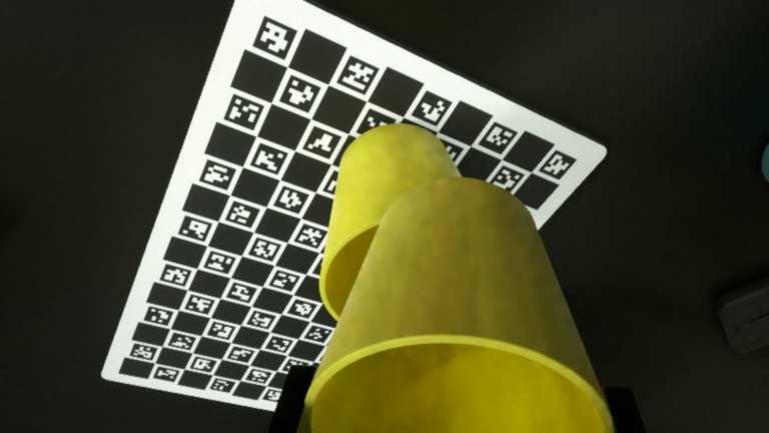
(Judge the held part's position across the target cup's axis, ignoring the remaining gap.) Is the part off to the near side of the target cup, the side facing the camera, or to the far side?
near
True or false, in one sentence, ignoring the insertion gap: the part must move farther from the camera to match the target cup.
True, it must move farther from the camera.
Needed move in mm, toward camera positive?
-26 mm
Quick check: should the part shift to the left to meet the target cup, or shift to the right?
It should shift to the left.
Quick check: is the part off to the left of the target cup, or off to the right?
It's off to the right.
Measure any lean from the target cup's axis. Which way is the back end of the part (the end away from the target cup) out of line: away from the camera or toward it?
Toward it
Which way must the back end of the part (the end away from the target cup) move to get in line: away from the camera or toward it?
Away from the camera
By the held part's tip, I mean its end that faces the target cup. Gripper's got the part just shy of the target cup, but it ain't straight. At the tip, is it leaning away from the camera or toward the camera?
Away
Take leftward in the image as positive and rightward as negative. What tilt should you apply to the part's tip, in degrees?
10.6°
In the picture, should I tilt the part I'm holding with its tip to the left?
Yes
